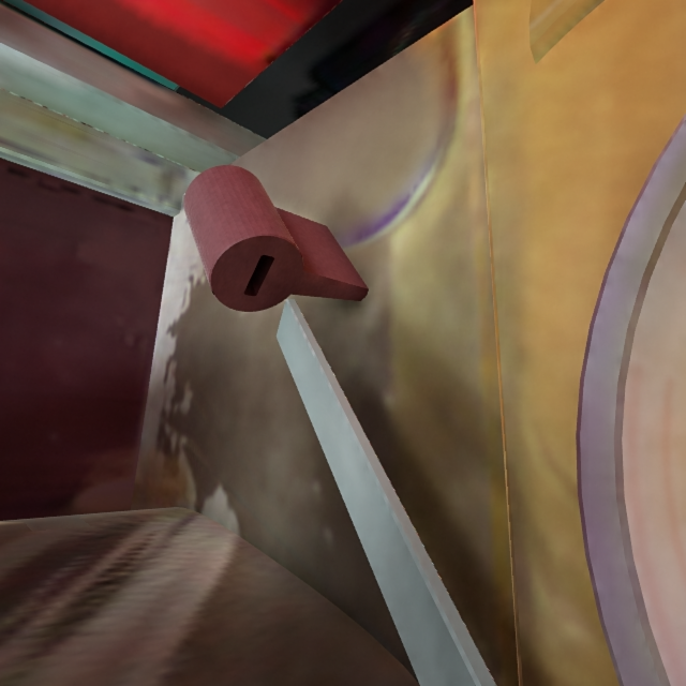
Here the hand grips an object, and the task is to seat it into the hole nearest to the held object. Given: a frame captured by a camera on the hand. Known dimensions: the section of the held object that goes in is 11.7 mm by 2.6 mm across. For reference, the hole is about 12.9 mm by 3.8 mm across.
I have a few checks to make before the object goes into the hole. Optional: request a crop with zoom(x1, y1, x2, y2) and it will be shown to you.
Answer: zoom(130, 230, 410, 510)
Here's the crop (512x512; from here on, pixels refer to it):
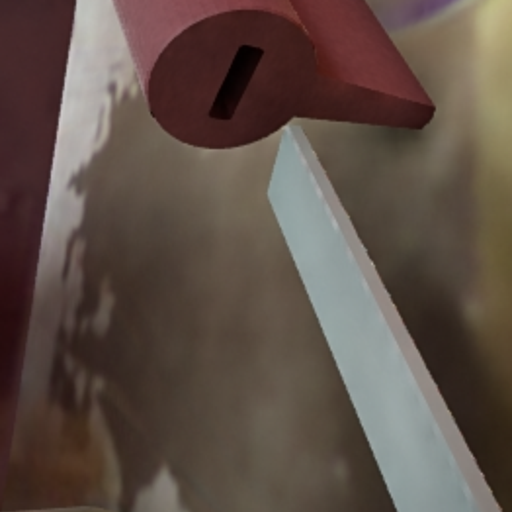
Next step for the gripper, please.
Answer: Swing the object's tail end 11° to the far side, pivoting on its leading end. Twist it 9° clockwise, as seen from its tail end. Move the object 1.7 mm left and 6.9 mm to the near side. Then push it straight in.
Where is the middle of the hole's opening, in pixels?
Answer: (235, 83)
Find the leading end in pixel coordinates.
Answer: (283, 160)
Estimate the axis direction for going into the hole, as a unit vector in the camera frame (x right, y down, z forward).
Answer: [-0.39, -0.70, 0.60]
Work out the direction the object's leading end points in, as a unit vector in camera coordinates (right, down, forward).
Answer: [-0.34, -0.57, 0.75]
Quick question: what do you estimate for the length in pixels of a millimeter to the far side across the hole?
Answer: 5.5
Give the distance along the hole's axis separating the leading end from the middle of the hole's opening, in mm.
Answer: 10.6 mm
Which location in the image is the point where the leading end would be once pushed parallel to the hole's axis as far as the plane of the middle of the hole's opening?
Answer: (261, 112)
